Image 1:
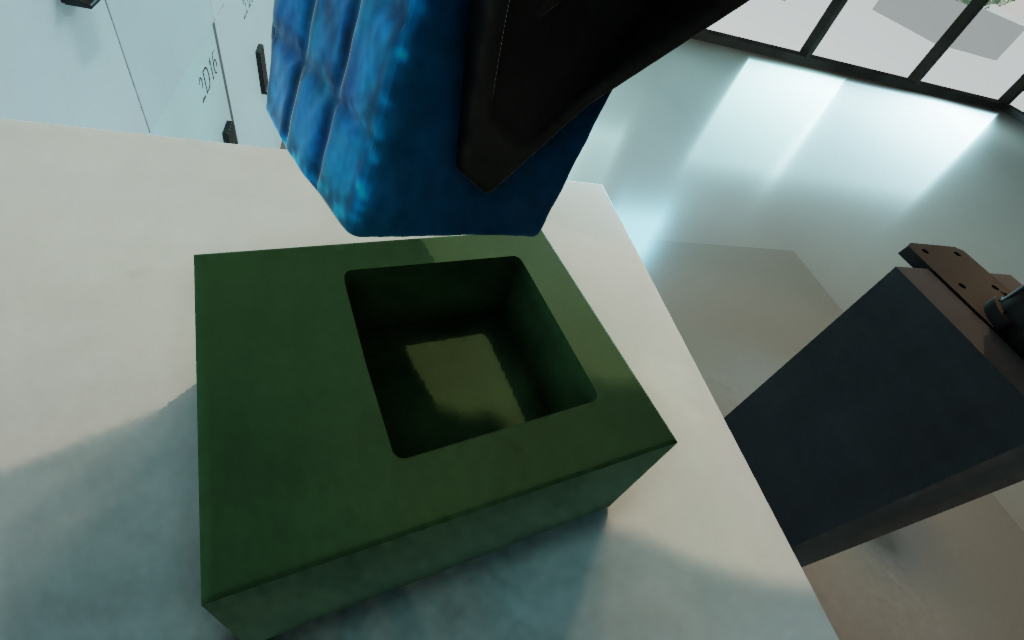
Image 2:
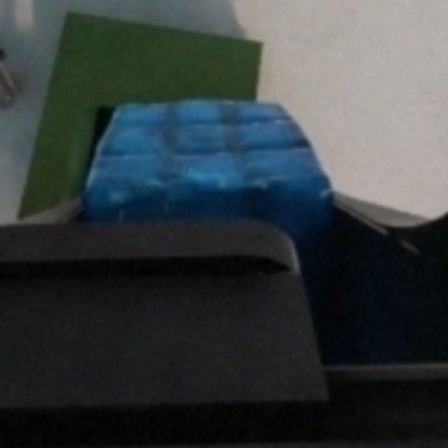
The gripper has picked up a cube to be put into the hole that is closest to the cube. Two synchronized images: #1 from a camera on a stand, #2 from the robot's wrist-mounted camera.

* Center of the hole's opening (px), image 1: (468, 335)
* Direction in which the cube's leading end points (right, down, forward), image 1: [-0.40, 0.75, 0.52]
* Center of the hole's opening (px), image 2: (136, 188)
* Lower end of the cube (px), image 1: (405, 178)
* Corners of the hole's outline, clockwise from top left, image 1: (341, 271), (518, 254), (604, 403), (391, 461)
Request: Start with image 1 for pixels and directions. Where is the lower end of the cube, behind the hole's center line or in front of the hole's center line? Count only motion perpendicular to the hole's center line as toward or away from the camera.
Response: Behind
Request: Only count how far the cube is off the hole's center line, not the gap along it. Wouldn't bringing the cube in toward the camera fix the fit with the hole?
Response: Yes
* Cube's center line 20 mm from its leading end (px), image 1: (428, 106)
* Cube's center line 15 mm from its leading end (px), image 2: (203, 203)
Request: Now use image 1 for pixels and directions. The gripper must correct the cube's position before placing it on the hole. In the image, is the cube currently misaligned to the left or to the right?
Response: To the left
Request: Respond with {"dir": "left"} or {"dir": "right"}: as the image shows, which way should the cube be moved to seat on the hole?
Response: {"dir": "right"}
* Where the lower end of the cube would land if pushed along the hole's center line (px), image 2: (207, 164)
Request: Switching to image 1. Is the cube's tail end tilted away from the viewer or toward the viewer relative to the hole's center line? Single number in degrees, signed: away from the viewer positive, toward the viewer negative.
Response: +12.6
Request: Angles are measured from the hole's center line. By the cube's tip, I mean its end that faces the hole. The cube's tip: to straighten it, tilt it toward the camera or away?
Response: Away, by 12.6°.
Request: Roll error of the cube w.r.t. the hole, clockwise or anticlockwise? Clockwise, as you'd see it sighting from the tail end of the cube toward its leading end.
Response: Anticlockwise
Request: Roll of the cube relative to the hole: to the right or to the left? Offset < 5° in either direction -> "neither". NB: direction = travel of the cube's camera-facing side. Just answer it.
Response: Right
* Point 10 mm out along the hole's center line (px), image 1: (474, 314)
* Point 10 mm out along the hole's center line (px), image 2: (132, 193)
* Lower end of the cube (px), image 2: (202, 181)
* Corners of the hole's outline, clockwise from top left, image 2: (81, 100), (222, 126), (200, 289), (47, 253)
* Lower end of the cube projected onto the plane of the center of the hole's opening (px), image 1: (396, 275)
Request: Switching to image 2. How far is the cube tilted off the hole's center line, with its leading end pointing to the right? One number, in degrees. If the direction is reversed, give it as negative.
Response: -4.9
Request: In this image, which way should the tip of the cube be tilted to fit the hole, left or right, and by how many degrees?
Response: Right, 4.9 degrees
